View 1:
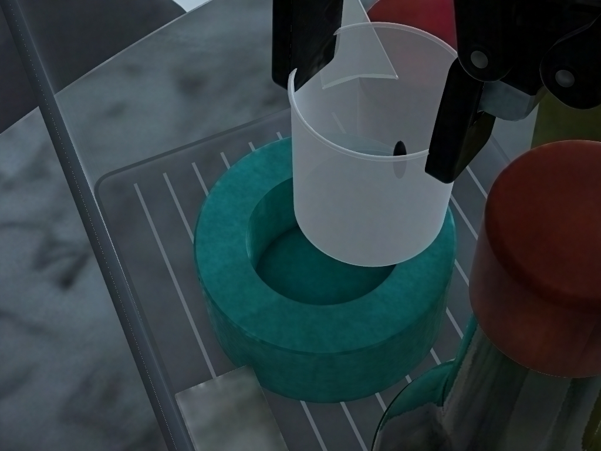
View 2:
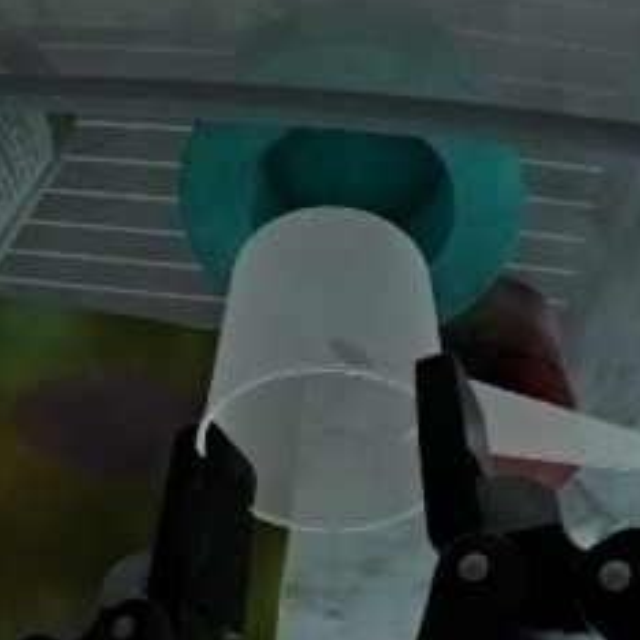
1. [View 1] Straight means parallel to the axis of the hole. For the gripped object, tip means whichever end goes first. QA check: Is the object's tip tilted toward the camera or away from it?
The tip is tilted 3° toward the camera.

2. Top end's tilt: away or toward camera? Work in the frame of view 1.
away

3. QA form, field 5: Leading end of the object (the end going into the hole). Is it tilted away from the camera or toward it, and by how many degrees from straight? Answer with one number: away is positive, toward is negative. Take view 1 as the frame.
-3°

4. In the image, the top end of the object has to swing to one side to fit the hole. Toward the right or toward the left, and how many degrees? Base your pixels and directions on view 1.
Toward the left, 3°

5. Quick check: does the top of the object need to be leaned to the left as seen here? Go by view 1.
Yes.

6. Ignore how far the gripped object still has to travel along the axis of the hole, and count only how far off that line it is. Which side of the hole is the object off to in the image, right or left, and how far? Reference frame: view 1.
Right, 13.3 mm

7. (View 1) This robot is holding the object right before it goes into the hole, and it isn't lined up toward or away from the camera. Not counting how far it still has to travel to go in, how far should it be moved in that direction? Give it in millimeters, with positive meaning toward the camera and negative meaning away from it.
+2.9 mm

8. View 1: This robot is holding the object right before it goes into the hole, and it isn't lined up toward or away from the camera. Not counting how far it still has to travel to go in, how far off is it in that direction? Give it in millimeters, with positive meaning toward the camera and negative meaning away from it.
-2.9 mm
